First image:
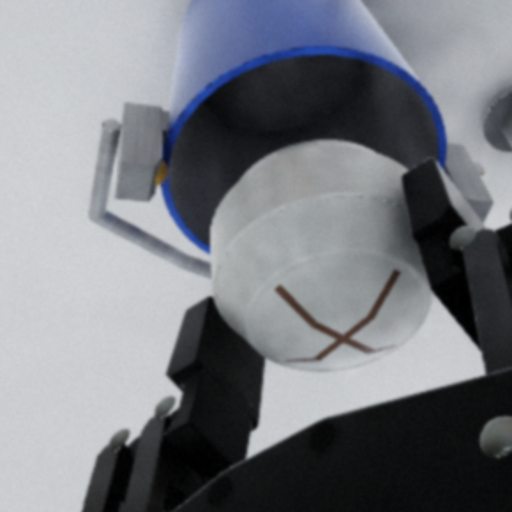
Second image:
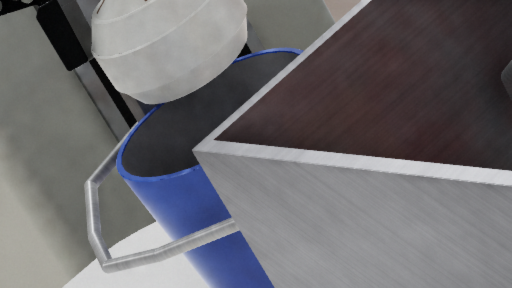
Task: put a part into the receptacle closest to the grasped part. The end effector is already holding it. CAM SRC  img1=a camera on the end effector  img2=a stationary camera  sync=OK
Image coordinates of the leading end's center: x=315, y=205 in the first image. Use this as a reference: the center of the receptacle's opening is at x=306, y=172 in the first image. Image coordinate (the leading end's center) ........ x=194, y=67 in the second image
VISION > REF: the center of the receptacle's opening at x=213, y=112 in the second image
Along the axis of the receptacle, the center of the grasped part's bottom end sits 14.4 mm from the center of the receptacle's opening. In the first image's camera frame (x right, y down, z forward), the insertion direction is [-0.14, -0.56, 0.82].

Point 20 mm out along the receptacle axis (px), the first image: x=321, y=233
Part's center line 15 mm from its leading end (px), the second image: x=167, y=26
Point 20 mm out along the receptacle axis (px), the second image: x=180, y=56
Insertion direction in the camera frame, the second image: [0.47, 0.80, 0.39]
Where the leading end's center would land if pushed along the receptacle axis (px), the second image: x=217, y=106
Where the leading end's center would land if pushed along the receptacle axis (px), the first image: x=304, y=163
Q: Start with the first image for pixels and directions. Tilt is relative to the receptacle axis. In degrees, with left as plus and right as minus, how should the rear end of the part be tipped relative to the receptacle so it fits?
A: -2°
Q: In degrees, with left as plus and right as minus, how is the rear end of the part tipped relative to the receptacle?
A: +2°
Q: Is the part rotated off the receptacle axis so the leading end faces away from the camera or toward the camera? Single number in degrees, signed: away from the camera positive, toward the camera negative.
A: -2
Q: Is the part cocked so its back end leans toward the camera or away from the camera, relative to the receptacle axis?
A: Away
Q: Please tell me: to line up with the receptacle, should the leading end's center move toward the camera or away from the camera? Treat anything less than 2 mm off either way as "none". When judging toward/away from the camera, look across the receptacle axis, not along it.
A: Away
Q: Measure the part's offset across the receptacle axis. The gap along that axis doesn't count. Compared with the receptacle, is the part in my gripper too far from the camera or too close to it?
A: It's too close to the camera.
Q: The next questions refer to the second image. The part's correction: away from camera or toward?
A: Toward the camera.
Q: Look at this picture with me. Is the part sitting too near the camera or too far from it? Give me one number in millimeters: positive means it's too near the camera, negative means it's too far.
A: -2 mm
